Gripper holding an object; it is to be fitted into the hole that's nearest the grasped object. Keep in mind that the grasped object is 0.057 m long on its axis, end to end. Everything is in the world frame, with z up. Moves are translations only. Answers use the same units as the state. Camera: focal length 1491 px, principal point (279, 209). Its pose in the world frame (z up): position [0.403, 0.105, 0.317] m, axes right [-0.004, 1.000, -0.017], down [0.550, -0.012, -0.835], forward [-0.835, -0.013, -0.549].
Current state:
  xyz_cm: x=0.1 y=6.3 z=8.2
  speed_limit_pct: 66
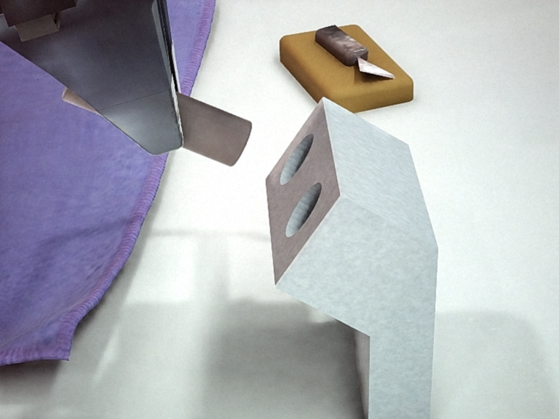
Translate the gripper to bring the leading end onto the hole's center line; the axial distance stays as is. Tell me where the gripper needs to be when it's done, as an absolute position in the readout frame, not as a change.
x=-0.2 y=6.5 z=8.5
